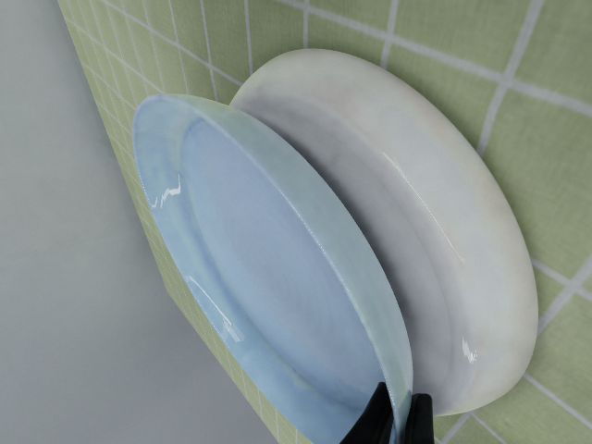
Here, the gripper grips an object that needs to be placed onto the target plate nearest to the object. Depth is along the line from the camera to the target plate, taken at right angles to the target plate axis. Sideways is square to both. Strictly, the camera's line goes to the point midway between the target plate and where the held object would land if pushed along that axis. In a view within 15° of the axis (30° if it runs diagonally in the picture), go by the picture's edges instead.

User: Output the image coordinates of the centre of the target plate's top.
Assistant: (308, 264)
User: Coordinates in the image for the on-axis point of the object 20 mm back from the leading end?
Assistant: (238, 292)
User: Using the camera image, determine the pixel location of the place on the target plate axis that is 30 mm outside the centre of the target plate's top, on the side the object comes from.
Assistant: (256, 298)
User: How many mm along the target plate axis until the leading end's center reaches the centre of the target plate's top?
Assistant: 12 mm
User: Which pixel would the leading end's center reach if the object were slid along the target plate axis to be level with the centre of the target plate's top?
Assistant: (291, 257)
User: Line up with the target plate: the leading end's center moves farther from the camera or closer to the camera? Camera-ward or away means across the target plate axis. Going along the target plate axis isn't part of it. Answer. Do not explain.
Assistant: closer
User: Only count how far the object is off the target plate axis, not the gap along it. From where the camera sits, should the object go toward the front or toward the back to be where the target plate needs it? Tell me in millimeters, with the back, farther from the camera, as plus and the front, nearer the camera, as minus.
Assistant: -12 mm
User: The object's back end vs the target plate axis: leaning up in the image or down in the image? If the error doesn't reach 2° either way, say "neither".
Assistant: neither
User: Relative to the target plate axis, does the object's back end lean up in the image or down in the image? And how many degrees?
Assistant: down, 1°
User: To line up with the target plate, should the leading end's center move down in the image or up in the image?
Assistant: down
